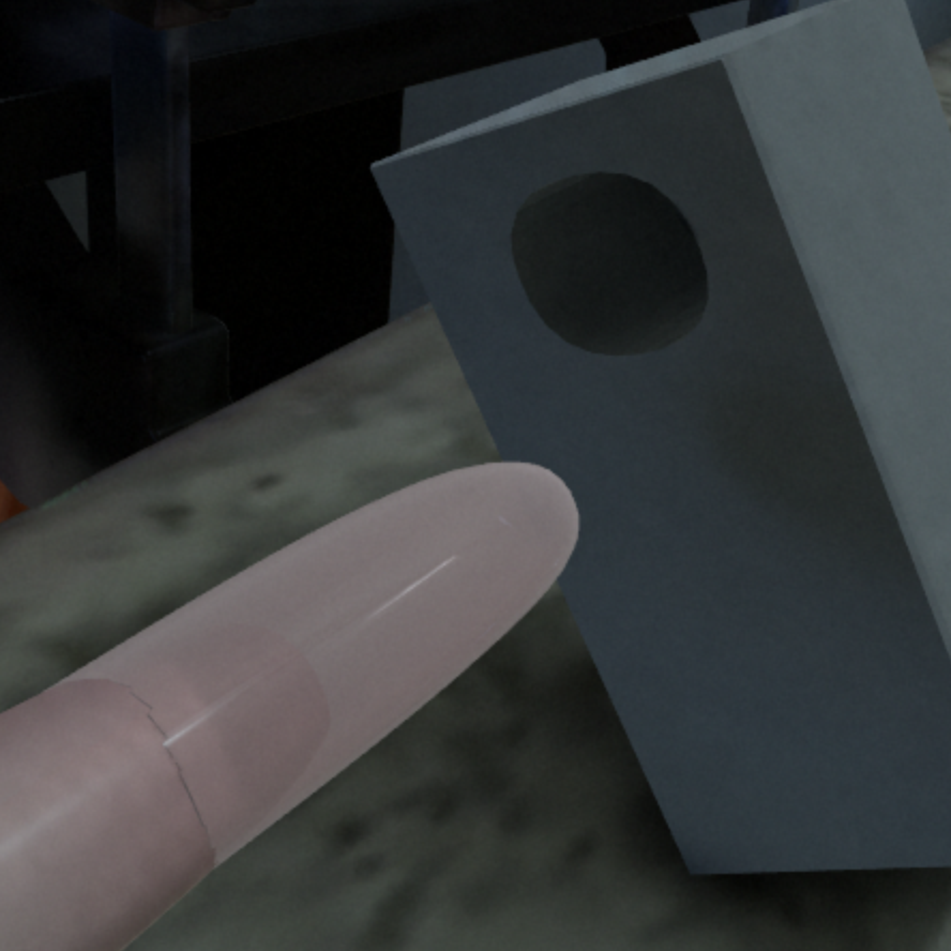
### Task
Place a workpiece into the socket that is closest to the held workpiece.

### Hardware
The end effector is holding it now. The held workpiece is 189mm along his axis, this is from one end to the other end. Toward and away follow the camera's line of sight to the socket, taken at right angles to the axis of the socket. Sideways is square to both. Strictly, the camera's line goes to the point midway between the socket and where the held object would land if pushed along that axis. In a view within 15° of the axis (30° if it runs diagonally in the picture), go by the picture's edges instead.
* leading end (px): x=533, y=501
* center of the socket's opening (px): x=607, y=266
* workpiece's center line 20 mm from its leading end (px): x=257, y=688
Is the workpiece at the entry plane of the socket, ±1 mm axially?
no
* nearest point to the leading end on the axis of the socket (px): x=418, y=376
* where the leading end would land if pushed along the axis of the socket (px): x=705, y=373
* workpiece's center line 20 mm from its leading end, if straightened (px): x=261, y=705
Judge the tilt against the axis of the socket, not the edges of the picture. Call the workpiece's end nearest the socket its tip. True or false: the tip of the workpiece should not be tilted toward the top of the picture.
False
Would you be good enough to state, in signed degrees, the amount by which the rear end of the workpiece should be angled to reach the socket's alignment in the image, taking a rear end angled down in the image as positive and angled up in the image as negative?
+2°
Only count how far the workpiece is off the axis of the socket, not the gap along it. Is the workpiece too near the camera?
Yes
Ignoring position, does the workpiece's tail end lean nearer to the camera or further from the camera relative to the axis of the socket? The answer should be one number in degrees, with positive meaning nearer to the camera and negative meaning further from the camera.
1
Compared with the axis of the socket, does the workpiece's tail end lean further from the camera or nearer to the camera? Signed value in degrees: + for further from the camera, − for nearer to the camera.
-1
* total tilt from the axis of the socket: 3°
